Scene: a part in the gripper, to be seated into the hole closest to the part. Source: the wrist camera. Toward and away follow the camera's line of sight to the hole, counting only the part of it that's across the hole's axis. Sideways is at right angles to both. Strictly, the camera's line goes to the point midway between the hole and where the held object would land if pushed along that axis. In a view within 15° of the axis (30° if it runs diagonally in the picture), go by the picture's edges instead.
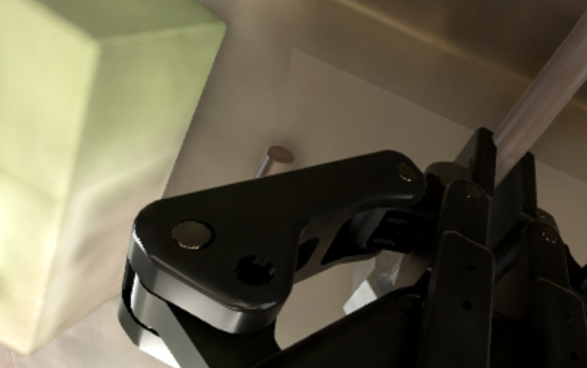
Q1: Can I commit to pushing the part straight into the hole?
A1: No. Tilt the part's tail end 3° right and 2° away from the camera, pivoting on its leading end. Move the part 2.5 mm left. Then guide it straight in.
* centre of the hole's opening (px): [389, 285]
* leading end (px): [402, 280]
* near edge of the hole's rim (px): [382, 293]
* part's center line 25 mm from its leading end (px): [431, 242]
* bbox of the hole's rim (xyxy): [376, 272, 402, 298]
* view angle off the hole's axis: 47°
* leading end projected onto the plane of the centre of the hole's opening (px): [394, 289]
